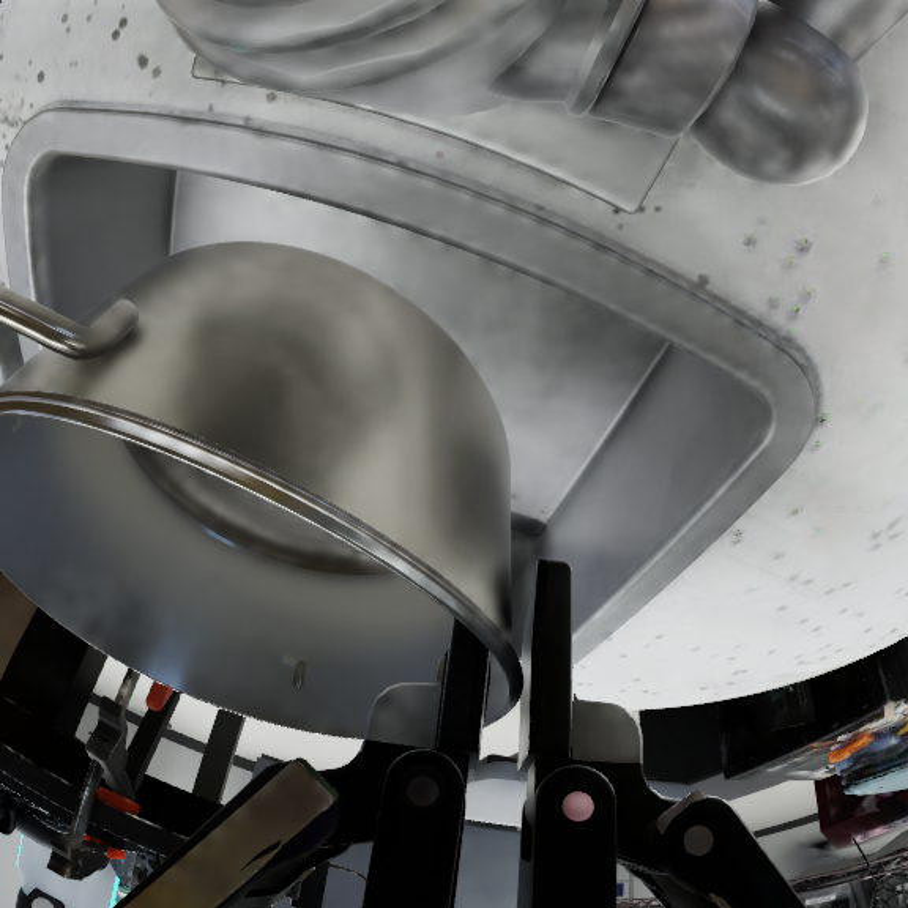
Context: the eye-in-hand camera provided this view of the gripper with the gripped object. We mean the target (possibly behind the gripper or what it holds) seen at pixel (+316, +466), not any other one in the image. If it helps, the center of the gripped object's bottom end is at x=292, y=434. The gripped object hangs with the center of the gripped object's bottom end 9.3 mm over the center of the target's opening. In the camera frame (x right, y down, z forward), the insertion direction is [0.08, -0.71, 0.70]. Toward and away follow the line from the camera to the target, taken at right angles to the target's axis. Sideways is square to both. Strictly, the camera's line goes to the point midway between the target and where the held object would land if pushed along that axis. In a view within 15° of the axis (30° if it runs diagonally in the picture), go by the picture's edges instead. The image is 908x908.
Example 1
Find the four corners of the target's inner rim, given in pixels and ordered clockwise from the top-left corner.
x=25, y=150, x=793, y=409, x=540, y=664, x=86, y=508
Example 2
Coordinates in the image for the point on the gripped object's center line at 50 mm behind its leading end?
x=219, y=597
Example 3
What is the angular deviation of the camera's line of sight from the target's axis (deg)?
48.0°
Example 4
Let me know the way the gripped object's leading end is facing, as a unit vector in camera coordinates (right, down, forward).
[0.08, -0.77, 0.64]
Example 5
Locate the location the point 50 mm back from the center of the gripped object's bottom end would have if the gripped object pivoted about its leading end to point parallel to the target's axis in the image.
x=211, y=586
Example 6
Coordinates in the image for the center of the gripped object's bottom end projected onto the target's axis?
x=305, y=487
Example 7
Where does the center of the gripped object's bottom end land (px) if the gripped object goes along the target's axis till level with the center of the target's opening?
x=305, y=414
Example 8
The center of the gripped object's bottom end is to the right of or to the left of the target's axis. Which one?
left
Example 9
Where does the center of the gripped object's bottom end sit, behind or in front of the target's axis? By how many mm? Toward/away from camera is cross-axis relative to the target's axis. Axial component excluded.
in front, 16.9 mm
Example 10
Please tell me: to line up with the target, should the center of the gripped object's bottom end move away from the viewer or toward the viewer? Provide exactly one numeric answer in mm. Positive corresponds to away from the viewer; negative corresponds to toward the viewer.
+16.9
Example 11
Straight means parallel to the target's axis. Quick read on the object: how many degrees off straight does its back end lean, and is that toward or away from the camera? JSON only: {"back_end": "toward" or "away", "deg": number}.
{"back_end": "away", "deg": 3.7}
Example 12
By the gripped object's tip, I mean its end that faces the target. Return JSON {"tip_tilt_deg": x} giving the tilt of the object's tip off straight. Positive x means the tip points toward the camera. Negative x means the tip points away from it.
{"tip_tilt_deg": 3.7}
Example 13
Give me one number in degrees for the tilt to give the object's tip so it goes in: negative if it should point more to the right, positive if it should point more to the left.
-2.9°
